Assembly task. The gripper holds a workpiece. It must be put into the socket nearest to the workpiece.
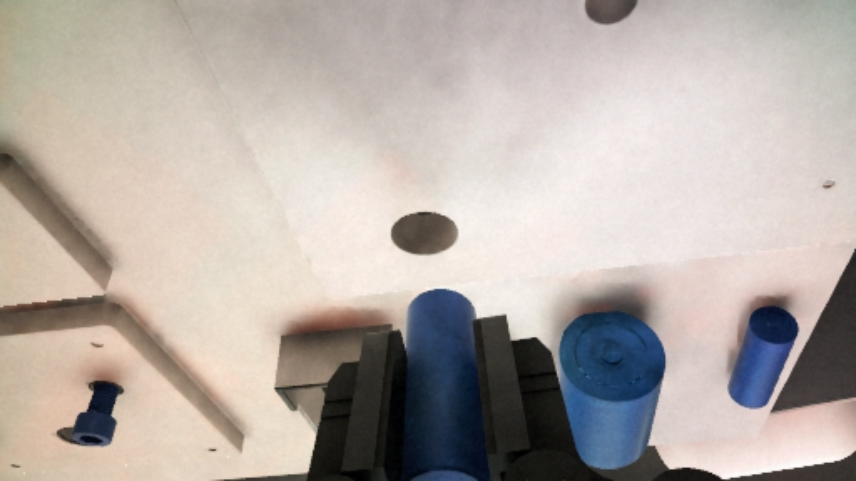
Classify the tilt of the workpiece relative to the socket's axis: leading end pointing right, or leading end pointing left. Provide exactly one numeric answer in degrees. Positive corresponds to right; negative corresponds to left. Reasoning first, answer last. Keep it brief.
Leading end at (441, 315)
30 mm back along its center line: (443, 413)
If it were straight, that would be at (445, 441)
The difference has a component of 2.5 px left
At about 5.05 px/mm, that's 2.5 / 5.05 = 0.5 mm
Its tail end leans asin(0.5 / 30) = 1° that way, so its leading end points right
Answer: 1
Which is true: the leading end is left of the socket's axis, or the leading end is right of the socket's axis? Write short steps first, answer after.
Leading end at (441, 315), socket at (424, 234)
Gap along the axis ≈ 23.4 mm
Pushed straight in, it lands at (438, 235)
Its miss has a component of 14.0 px right
Scale that way ≈ 4.0 px/mm
Offset = 14.0 / 4.0 = 3.5 mm
Answer: Right
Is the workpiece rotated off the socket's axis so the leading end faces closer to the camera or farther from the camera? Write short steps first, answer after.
If it were straight, the workpiece would be seen about 58° from end-on
It's seen about 39° from end-on
Its tail end leans 58 - 39 = 19° closer to the camera, so its leading end points farther from the camera
Answer: Farther
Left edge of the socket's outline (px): (390, 235)
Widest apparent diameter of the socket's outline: 67 px
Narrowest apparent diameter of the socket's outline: 42 px
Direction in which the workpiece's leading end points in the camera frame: [0.01, -0.54, 0.84]
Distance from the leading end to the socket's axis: 3.5 mm
